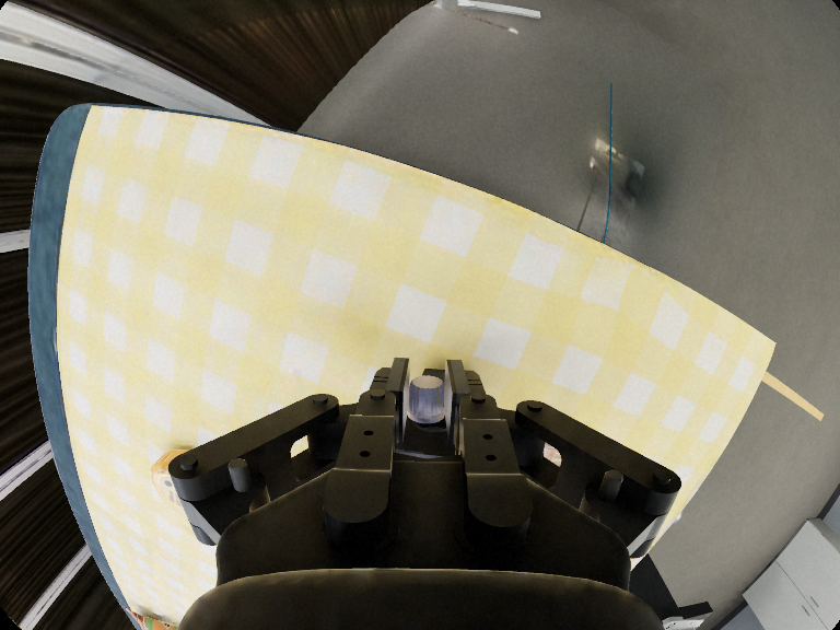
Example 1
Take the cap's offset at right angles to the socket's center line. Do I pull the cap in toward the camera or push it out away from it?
Pull it in toward the camera, 2 mm.

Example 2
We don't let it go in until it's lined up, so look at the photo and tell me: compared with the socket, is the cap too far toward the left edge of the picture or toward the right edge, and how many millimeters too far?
Toward the left edge, 4 mm
